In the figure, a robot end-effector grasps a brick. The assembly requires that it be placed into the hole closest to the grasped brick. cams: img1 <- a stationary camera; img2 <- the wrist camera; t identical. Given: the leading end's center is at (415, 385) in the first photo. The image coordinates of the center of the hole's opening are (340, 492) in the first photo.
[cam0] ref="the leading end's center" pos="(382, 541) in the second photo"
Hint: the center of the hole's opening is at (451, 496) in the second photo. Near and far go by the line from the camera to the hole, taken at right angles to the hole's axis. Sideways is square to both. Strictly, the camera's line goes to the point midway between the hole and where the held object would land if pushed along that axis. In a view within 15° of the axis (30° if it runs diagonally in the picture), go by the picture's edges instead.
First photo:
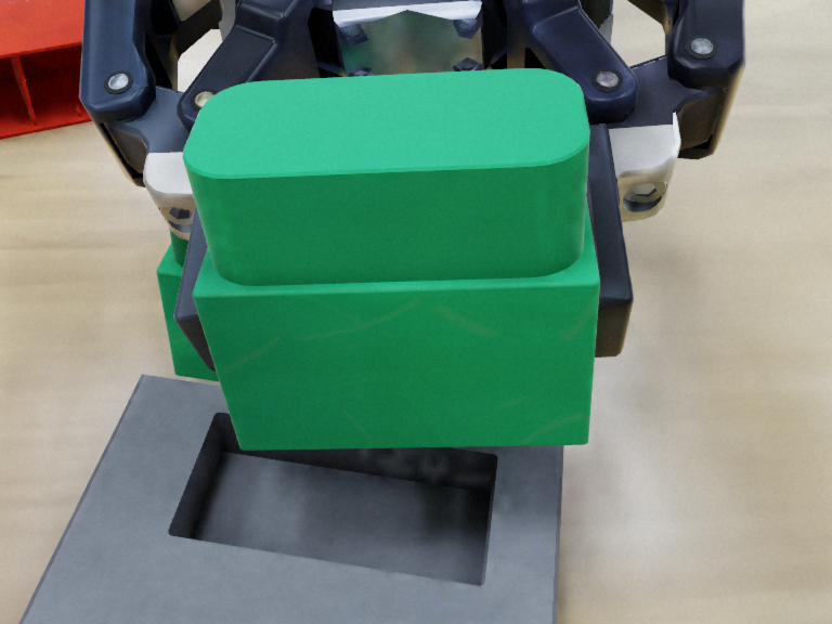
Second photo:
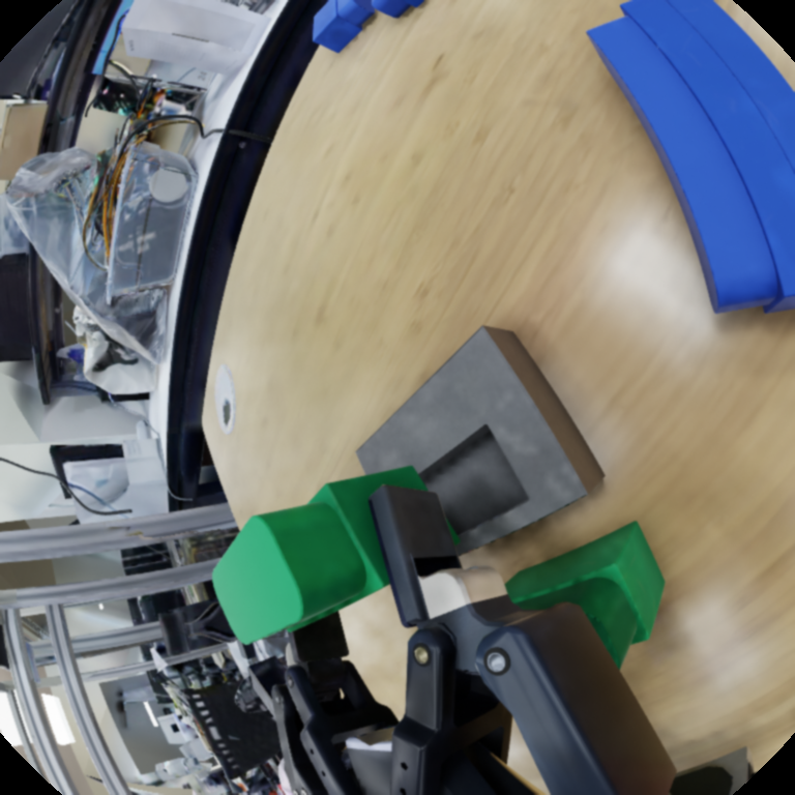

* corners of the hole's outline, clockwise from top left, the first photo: (215, 411), (498, 454), (484, 586), (166, 534)
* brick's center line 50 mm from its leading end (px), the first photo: (390, 164)
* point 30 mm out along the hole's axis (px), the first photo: (340, 400)
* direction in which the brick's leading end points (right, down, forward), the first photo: [0.08, 0.74, 0.67]
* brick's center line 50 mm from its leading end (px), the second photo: (269, 584)
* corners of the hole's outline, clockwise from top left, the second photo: (392, 492), (486, 423), (530, 500), (422, 552)
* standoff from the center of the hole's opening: 32.1 mm
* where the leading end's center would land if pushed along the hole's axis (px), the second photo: (436, 518)
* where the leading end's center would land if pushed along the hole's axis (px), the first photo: (406, 484)
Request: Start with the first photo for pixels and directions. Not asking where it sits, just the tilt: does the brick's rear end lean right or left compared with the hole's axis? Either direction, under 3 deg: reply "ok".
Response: left
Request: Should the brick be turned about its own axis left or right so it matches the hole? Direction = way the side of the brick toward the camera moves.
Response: left
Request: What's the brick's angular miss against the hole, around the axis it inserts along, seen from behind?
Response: 6.1 degrees counterclockwise
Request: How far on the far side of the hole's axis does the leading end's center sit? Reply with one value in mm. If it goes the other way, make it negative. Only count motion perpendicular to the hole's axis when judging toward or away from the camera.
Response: 2.8
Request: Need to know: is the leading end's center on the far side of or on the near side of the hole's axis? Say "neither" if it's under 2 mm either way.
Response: far side
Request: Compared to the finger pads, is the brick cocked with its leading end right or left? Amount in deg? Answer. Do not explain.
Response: left, 0.5 deg
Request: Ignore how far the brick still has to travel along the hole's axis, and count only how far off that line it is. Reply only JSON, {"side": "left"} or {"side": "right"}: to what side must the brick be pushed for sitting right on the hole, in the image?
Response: {"side": "left"}
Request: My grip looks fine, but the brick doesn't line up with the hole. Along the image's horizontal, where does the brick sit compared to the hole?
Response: To the right of it.
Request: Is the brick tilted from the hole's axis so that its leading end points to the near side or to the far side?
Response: near side
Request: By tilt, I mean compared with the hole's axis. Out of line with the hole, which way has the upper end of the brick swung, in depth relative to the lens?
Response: Away from the lens
